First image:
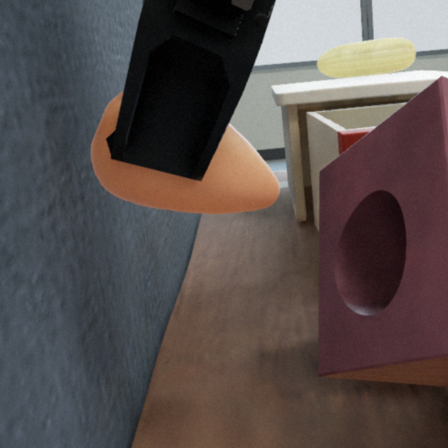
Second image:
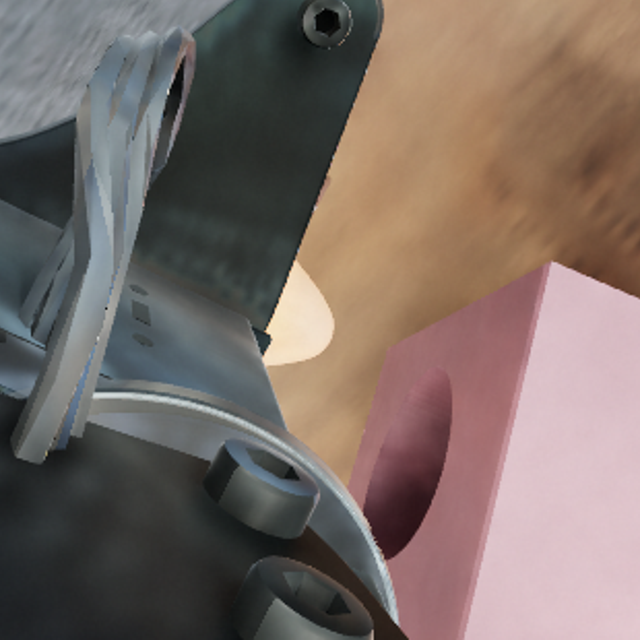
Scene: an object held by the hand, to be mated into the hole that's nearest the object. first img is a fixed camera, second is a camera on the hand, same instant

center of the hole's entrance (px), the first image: [368, 252]
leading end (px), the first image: [277, 195]
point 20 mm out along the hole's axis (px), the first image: [305, 240]
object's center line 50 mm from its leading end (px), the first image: [108, 128]
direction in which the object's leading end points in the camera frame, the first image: [0.86, 0.35, 0.36]
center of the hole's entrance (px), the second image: [406, 463]
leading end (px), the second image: [328, 338]
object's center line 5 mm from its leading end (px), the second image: [302, 326]
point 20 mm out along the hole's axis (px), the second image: [302, 421]
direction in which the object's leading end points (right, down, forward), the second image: [0.88, 0.42, 0.24]
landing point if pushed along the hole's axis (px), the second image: [459, 392]
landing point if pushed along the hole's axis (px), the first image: [347, 211]
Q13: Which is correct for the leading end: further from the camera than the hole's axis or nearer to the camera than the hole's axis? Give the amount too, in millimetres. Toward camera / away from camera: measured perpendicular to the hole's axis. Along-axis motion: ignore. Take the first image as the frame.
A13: further, 16.2 mm
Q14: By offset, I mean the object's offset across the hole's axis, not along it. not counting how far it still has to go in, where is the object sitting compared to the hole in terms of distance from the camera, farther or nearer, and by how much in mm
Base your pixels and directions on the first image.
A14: farther, 16.2 mm
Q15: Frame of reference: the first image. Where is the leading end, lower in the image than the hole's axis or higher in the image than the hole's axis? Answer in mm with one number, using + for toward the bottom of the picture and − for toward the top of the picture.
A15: -10.6
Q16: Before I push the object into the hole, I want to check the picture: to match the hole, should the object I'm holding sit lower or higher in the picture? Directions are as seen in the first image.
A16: lower
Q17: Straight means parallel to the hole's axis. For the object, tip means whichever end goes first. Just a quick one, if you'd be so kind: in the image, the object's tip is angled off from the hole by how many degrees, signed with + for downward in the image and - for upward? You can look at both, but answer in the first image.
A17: +8°
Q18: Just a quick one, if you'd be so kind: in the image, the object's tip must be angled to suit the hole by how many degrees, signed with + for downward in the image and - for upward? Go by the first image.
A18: -8°
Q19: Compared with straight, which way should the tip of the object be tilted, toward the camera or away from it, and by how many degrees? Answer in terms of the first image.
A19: Away from the camera, 2°
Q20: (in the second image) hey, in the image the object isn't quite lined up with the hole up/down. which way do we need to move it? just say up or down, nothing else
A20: down
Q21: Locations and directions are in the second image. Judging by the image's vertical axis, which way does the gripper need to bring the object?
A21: Down
